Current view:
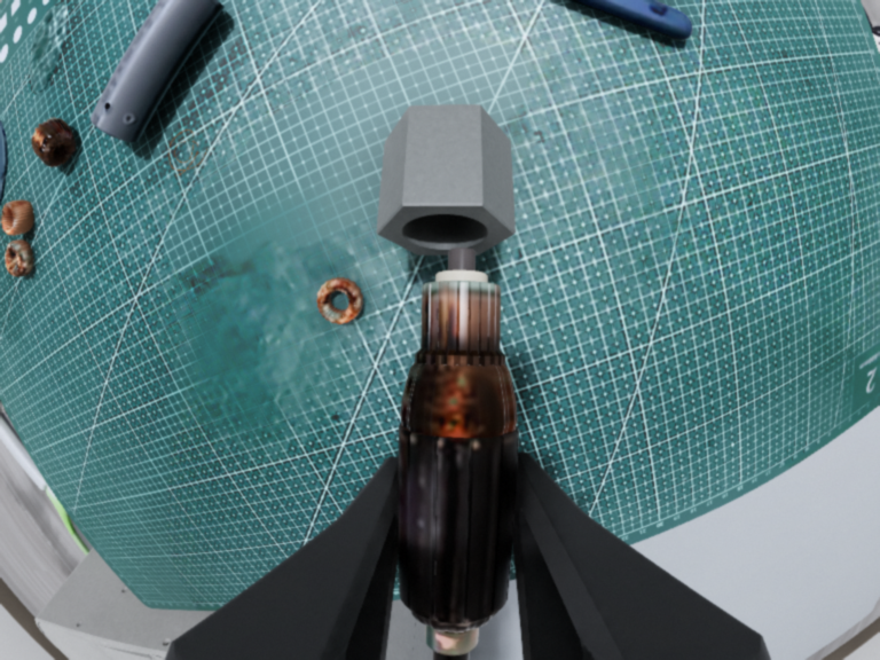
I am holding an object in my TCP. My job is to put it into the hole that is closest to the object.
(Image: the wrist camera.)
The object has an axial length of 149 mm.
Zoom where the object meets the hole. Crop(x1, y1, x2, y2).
crop(250, 130, 660, 540)
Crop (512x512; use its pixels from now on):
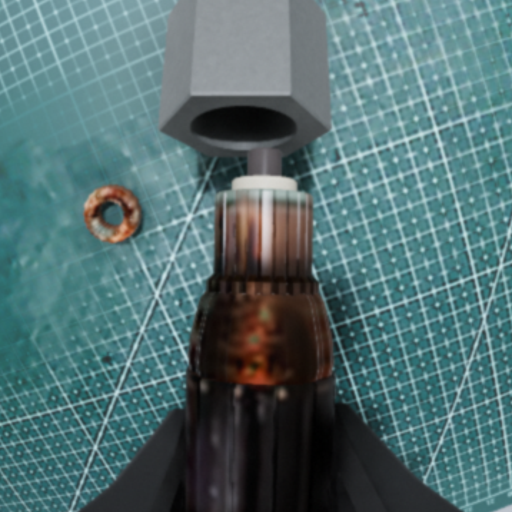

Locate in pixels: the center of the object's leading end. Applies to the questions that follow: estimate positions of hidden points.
[264, 150]

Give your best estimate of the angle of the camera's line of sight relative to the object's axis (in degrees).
78

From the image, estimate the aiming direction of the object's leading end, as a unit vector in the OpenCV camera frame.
[0.02, -1.00, 0.03]

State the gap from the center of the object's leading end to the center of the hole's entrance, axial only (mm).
2.5

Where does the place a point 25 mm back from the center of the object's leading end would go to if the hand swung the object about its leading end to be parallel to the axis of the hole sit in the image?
[263, 275]

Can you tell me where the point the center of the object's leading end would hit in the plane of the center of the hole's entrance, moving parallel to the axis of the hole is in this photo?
[264, 138]

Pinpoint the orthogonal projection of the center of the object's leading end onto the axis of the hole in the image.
[243, 141]

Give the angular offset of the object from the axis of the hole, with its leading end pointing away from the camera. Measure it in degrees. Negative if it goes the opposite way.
-9

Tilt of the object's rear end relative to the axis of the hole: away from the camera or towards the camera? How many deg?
9° away

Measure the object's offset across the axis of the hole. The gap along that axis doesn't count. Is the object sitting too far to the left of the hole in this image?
No

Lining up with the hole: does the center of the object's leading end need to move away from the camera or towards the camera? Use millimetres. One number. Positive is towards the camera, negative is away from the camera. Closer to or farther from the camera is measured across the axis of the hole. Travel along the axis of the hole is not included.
4.3
